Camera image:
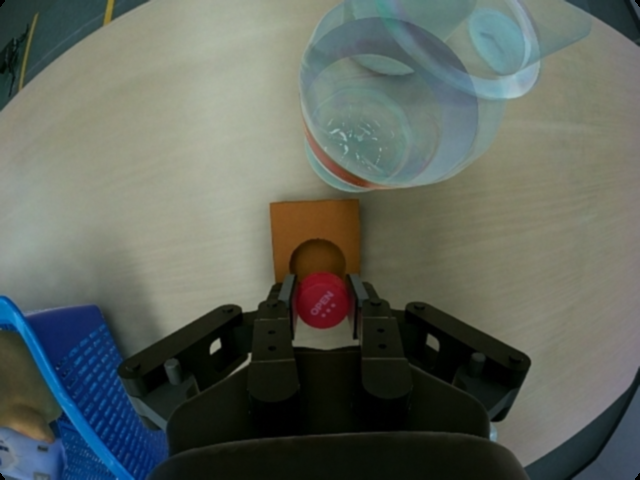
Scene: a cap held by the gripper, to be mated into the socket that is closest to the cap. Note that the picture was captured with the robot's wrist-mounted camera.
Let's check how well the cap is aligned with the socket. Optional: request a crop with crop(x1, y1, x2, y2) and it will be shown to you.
crop(230, 180, 400, 350)
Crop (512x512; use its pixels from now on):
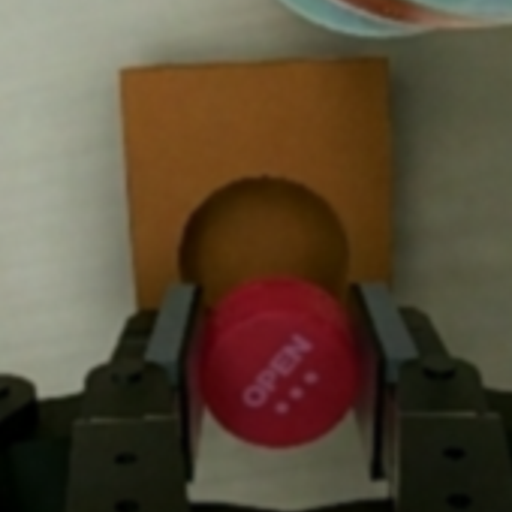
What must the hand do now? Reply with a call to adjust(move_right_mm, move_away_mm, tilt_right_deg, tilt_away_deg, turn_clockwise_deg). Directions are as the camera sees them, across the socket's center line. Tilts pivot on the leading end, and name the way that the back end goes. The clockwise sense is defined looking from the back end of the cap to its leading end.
adjust(-1.7, -13.3, 1, -4, 0)
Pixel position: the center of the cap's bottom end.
(277, 347)
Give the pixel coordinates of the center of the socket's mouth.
(263, 260)
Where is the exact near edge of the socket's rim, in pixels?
(258, 176)
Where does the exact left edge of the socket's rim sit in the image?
(178, 265)
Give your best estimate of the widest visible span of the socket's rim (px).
171 px
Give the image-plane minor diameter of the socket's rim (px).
164 px
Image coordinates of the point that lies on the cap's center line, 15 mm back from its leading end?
(279, 384)
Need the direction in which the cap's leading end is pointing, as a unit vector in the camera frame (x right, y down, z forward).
[-0.01, -0.23, 0.97]
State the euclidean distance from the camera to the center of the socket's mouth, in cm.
16.7 cm
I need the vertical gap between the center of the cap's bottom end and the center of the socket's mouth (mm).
14 mm
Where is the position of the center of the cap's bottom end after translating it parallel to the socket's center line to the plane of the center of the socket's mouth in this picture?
(275, 322)
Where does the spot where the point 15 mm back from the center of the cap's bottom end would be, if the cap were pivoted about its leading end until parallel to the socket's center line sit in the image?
(280, 379)
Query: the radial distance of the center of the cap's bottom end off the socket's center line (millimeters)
13 mm
